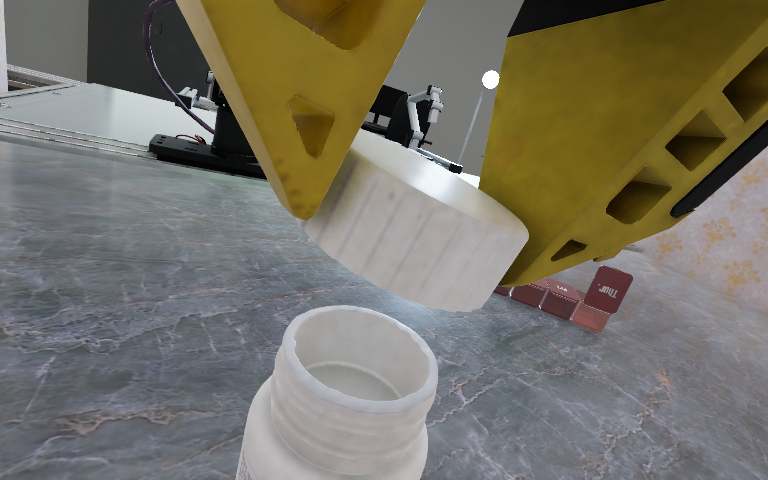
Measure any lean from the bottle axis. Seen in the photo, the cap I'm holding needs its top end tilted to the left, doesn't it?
Yes
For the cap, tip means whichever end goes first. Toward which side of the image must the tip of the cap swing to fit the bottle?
Right
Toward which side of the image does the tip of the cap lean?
Left
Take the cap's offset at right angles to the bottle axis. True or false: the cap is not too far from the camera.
True
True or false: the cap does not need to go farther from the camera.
False
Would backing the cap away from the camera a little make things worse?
No
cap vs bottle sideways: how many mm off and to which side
1 mm, left
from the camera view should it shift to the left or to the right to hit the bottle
to the right
